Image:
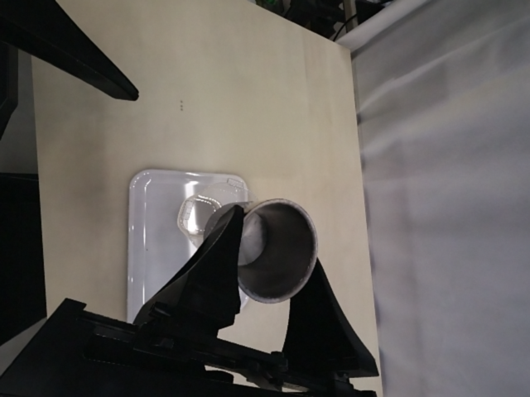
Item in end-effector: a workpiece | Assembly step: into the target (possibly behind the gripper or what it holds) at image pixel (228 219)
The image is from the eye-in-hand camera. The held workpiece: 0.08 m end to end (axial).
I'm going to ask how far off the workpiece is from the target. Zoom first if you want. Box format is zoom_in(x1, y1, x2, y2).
zoom_in(120, 130, 300, 310)
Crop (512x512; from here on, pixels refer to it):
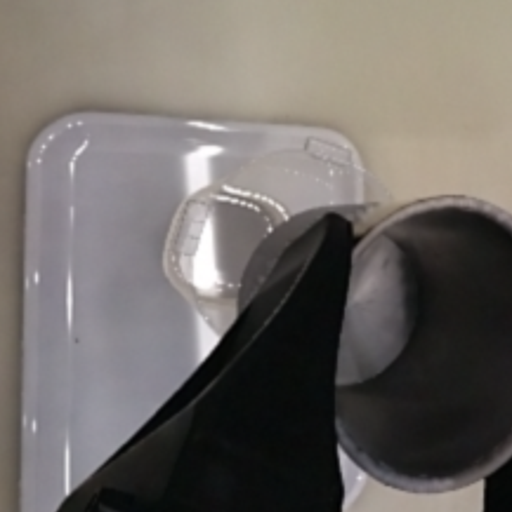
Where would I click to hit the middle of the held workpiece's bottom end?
[334, 300]
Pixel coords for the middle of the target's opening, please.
[308, 253]
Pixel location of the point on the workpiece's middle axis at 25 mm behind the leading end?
[362, 309]
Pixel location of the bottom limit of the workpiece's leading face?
[311, 397]
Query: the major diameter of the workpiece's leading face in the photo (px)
195
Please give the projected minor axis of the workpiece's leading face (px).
176
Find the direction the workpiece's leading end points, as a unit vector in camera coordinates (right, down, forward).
[-0.49, 0.05, 0.87]
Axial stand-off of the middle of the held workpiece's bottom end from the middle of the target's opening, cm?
Unclear from this far: roughly 0 to 1.9 cm. A closer look would help.
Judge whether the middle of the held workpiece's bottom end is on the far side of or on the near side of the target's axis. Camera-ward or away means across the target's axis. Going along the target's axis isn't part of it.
far side
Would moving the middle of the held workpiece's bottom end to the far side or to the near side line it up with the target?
near side
